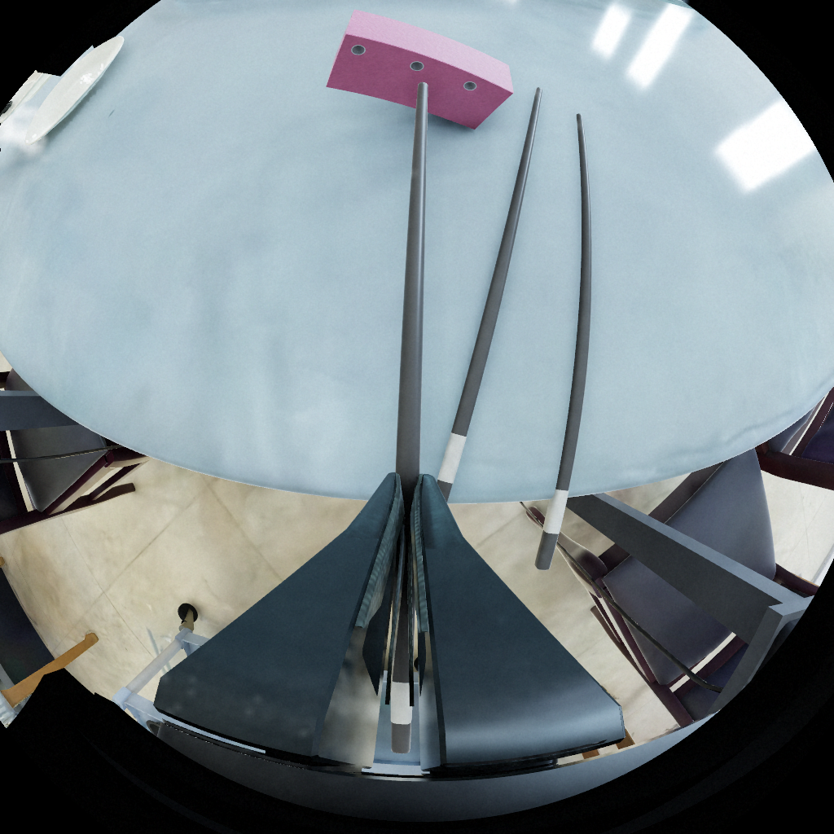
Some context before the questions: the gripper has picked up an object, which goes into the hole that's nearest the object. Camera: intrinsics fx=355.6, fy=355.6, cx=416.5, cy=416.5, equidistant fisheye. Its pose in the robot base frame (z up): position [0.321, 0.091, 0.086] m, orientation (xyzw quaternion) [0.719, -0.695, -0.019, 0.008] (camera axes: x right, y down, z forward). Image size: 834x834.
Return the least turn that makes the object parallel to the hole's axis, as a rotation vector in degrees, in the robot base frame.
[0, -4, 0]
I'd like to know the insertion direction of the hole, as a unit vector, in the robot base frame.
[1.00, 0.00, 0.00]
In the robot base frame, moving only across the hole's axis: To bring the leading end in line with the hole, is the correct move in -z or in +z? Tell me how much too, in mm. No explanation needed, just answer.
3 mm -z
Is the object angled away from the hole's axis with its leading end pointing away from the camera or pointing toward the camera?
Away
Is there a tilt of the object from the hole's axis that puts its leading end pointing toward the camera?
No
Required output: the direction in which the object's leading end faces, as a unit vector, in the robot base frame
[1.00, 0.00, -0.07]
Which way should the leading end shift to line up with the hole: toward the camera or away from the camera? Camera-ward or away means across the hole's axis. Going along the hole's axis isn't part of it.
Away
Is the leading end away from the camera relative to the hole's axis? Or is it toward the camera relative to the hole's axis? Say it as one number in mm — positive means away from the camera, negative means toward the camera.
-3
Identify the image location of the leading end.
(422, 84)
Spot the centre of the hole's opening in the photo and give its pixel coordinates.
(416, 66)
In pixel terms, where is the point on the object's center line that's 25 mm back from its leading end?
(421, 116)
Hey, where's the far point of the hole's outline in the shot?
(416, 70)
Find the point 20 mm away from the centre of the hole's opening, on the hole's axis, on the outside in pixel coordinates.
(415, 89)
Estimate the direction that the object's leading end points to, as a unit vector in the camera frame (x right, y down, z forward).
[0.03, -1.00, 0.03]
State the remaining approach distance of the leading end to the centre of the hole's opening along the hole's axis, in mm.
19 mm
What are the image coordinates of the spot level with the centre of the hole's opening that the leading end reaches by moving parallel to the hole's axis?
(423, 62)
